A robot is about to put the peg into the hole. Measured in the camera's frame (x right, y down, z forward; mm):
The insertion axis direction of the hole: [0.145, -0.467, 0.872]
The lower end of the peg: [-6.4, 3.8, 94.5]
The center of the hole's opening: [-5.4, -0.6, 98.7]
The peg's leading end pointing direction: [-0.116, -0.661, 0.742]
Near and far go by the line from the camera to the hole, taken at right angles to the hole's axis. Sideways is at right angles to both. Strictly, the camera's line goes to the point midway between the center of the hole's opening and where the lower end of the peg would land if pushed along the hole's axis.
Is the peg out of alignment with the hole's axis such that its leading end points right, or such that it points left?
Left
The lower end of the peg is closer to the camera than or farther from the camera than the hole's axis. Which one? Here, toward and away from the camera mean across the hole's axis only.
Farther
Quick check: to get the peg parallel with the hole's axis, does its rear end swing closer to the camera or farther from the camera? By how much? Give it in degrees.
8° closer
